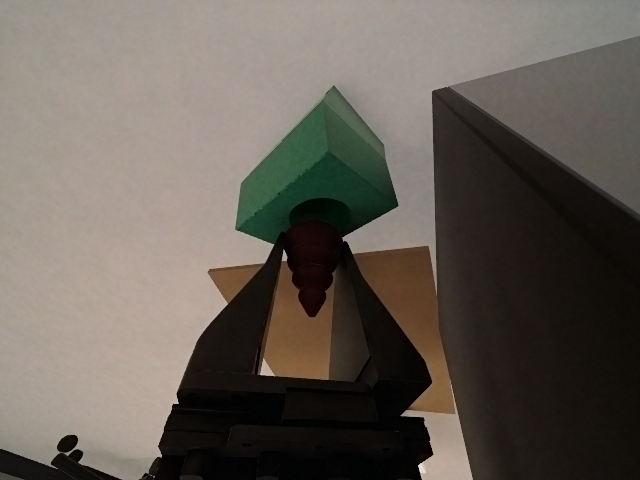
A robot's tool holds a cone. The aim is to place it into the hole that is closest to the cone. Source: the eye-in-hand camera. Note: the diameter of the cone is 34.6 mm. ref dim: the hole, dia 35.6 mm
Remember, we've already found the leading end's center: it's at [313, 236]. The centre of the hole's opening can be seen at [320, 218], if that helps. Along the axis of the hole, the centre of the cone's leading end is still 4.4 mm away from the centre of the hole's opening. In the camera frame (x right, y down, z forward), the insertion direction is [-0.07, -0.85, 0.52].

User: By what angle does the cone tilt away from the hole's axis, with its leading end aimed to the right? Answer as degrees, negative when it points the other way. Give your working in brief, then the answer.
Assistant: Leading end at [313, 236]
50 mm back along its center line: [312, 312]
If it were straight, that would be at [318, 321]
The difference has a component of 5.0 px to the left
At about 2.1 px/mm, that's 5.0 / 2.1 = 2.4 mm
Its back end leans asin(2.4 / 50) = 3° that way, so its leading end points to the right
So: 3
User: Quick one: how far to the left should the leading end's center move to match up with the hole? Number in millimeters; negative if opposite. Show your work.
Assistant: Leading end at [313, 236], hole at [320, 218]
Gap along the axis ≈ 4.4 mm
Pushed straight in, it lands at [312, 230]
Its miss has a component of 8.5 px to the left
Scale that way ≈ 1.71 px/mm
Offset = 8.5 / 1.71 = 5.0 mm
So: -5.0
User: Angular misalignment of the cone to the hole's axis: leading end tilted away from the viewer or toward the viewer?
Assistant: away
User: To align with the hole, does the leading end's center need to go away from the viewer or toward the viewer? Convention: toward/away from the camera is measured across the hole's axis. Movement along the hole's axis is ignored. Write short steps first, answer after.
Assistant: Leading end at [313, 236], hole at [320, 218]
Gap along the axis ≈ 4.4 mm
Pushed straight in, it lands at [312, 230]
Its miss has a component of 10.6 px away from the viewer
Scale that way ≈ 0.98 px/mm
Offset = 10.6 / 0.98 = 10.8 mm
So: toward
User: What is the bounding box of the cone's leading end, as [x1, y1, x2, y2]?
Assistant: [288, 217, 337, 252]
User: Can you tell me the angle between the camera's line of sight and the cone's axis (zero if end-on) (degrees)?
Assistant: 45 degrees
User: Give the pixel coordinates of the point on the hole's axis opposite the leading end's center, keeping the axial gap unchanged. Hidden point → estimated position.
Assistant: [320, 225]
